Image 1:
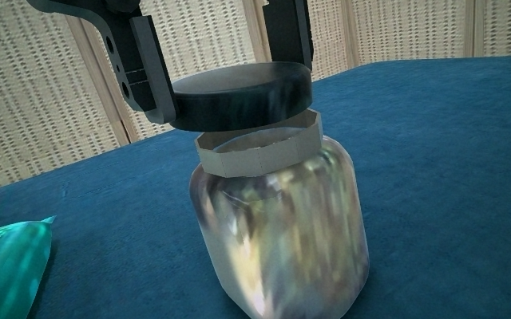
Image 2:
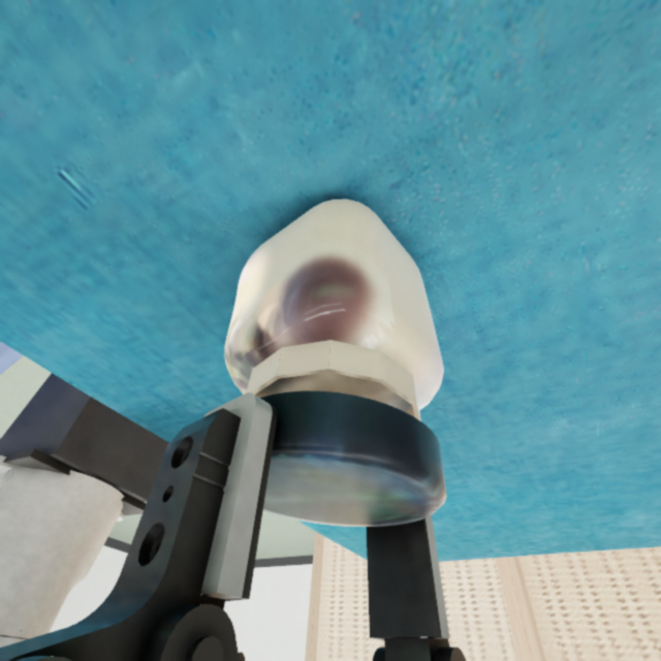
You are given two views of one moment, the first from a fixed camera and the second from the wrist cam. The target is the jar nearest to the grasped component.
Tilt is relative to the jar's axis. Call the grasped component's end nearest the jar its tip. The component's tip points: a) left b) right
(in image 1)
a
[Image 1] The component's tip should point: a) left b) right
b
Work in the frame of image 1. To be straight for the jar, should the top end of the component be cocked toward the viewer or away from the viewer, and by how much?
Away from the viewer, 3.2°
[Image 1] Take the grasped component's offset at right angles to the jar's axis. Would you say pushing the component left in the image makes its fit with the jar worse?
Yes
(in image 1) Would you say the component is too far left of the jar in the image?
Yes
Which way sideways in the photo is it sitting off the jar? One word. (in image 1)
left
